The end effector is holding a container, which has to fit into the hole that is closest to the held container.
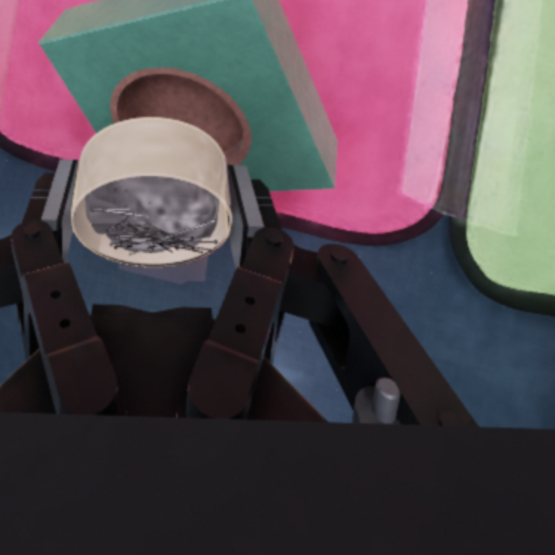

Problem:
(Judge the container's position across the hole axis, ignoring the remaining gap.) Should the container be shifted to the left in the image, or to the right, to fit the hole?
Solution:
It should be shifted to the right.
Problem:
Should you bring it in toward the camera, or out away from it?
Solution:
Out away from it
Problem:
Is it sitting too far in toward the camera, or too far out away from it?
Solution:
Too far in toward the camera
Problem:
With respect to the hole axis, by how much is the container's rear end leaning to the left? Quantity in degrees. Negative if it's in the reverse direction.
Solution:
-18
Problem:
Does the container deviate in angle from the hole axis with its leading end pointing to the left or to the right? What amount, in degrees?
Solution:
Left, 18 degrees
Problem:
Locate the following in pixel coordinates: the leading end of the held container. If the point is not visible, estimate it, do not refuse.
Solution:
(152, 167)
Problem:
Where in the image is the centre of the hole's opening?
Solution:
(177, 125)
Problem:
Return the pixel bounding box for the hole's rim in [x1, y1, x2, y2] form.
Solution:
[116, 74, 242, 171]
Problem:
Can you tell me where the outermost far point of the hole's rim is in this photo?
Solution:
(162, 163)
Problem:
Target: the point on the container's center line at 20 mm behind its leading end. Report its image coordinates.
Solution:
(151, 212)
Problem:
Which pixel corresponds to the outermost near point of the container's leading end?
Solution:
(170, 118)
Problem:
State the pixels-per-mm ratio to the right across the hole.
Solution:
2.2
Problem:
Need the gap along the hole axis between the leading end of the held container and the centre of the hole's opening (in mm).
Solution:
33.8 mm
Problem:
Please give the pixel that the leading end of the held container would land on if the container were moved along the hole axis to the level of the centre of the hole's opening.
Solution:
(176, 108)
